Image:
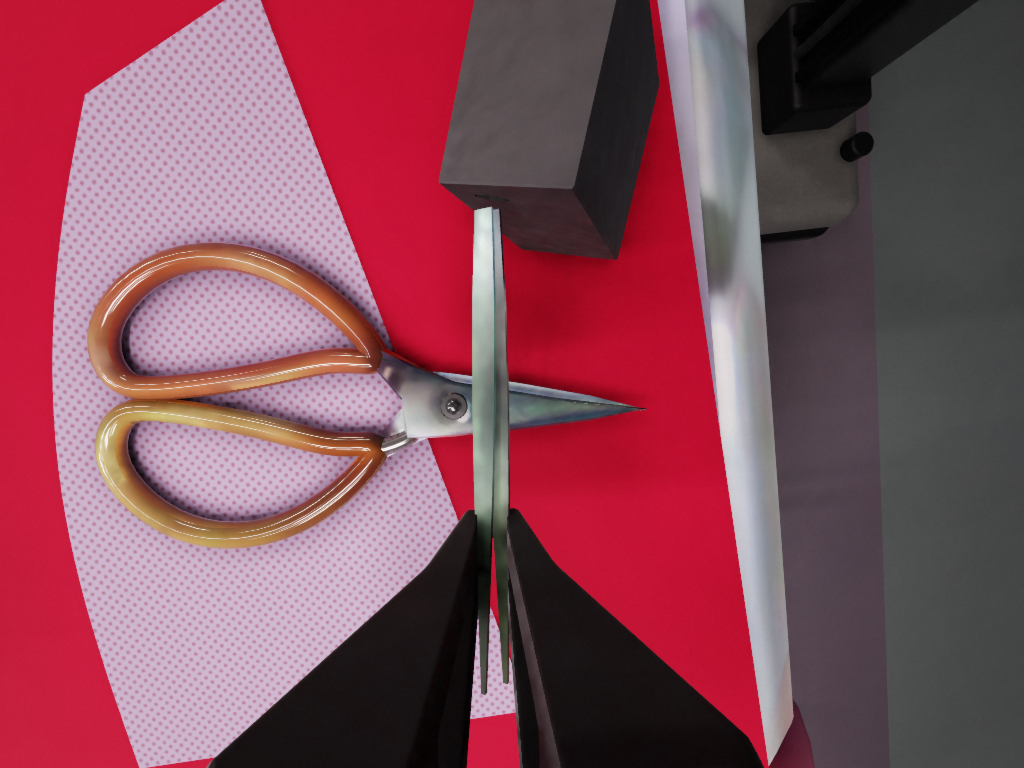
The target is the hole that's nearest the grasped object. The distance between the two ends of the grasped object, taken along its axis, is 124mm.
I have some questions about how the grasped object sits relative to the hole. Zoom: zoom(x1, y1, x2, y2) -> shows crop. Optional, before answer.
zoom(340, 120, 580, 360)
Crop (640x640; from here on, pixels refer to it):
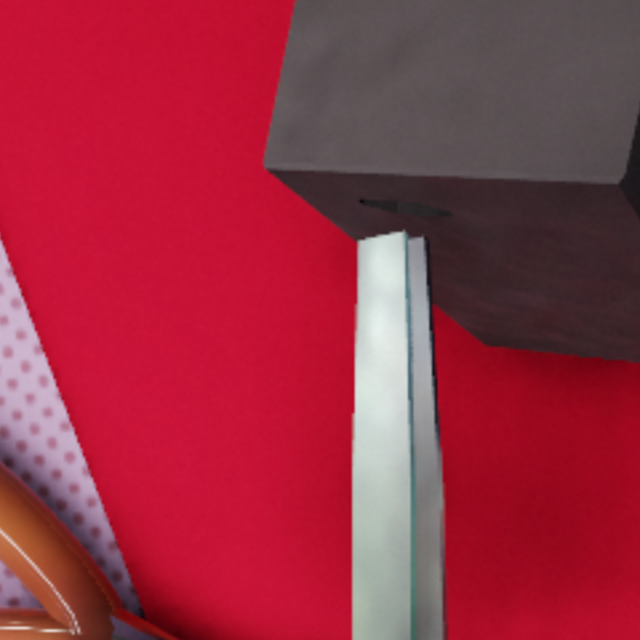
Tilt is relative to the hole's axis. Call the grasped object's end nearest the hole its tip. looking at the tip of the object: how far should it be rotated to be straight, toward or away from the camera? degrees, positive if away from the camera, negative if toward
-7.7°
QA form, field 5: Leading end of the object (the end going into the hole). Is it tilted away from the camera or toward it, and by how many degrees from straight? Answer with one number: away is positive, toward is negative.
7.7°
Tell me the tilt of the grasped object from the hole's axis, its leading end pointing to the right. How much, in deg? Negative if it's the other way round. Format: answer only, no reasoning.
-12.5
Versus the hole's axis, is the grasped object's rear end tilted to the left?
no
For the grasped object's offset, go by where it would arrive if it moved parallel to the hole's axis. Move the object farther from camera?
Yes
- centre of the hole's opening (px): (405,208)
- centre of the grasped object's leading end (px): (393,237)
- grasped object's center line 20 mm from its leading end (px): (396,442)
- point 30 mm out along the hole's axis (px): (345,491)
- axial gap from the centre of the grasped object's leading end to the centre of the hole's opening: 6 mm
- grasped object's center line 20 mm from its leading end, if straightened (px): (350,442)
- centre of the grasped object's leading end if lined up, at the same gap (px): (393,265)
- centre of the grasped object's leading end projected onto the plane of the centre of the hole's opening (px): (406,175)
